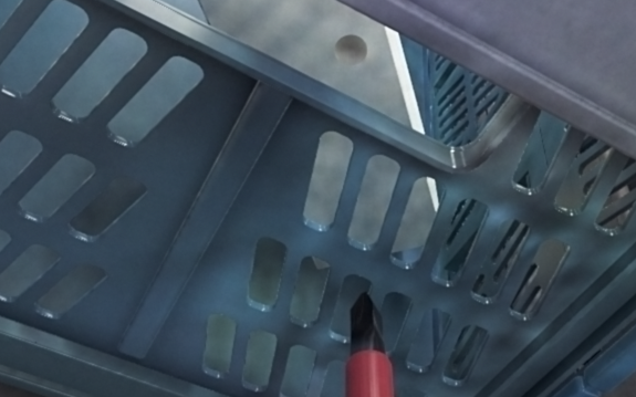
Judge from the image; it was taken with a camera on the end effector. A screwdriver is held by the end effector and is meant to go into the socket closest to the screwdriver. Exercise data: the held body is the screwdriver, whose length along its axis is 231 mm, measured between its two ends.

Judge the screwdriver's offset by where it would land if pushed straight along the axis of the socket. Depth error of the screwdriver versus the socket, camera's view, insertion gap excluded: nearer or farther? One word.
nearer
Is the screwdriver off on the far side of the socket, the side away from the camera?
No
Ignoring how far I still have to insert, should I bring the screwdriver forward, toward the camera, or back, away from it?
I should bring it back.
